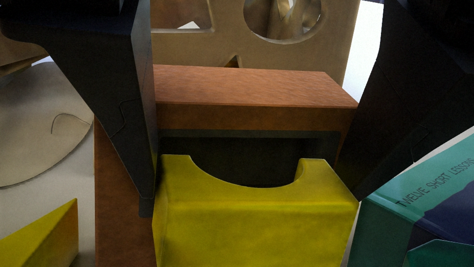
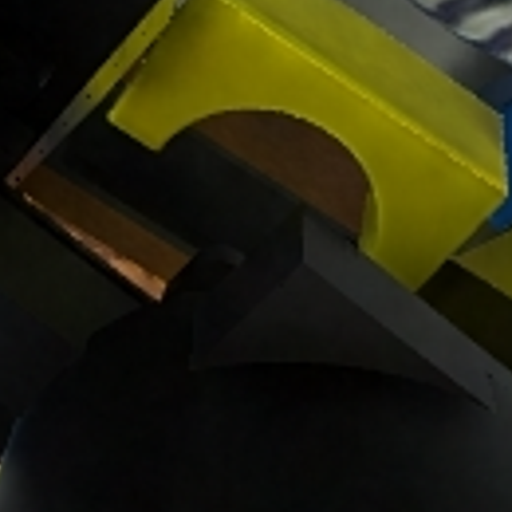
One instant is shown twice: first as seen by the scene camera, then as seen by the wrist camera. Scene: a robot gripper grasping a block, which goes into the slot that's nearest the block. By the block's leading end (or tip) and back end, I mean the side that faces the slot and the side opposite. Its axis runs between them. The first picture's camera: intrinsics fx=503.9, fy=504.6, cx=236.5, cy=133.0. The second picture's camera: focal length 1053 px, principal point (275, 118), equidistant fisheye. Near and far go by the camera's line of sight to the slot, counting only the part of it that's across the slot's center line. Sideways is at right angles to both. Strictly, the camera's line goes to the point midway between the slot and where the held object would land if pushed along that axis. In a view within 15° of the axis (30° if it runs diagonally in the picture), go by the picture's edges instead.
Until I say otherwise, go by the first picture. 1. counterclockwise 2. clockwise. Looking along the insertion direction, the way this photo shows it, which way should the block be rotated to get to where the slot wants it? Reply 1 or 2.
1
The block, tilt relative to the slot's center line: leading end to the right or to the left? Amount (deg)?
1 degree left
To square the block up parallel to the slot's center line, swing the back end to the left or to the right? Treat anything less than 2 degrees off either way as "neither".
neither
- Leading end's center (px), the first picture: (239, 191)
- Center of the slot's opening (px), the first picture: (240, 174)
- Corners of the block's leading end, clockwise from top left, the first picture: (159, 152), (325, 157), (308, 224), (151, 225)
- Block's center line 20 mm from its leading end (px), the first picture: (253, 223)
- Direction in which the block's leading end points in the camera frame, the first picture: [-0.23, -0.43, 0.88]
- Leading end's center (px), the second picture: (269, 176)
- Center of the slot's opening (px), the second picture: (226, 209)
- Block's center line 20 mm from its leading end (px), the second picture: (333, 97)
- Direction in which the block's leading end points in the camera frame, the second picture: [-0.55, 0.70, 0.45]
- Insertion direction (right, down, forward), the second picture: [-0.57, 0.69, 0.44]
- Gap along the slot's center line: 10.0 mm
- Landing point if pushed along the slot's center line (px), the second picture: (238, 212)
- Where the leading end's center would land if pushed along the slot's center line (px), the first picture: (233, 177)
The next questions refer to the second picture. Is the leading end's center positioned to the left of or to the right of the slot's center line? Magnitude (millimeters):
2.1 mm right
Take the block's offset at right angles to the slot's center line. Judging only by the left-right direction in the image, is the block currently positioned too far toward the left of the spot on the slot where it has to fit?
No
